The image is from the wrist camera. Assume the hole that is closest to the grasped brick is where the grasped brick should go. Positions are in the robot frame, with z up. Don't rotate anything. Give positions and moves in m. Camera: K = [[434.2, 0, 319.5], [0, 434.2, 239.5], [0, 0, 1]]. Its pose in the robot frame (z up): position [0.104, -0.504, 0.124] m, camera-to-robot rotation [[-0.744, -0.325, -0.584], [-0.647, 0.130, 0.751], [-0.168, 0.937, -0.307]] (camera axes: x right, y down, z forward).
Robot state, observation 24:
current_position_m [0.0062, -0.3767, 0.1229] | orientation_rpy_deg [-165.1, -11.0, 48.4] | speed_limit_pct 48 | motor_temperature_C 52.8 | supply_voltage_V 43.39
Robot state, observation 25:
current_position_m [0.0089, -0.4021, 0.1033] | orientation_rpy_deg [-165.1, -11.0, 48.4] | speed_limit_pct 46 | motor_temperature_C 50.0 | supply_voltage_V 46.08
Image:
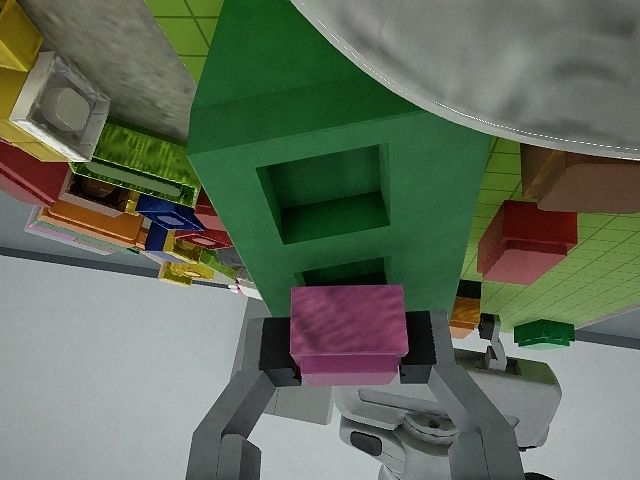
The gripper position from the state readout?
[0.0089, -0.4021, 0.1033]
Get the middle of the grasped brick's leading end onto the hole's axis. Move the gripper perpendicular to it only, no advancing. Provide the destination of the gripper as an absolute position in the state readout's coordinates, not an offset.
[-0.0012, -0.3954, 0.1064]
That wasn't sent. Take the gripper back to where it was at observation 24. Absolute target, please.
[0.0062, -0.3767, 0.1229]
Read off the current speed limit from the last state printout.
46%
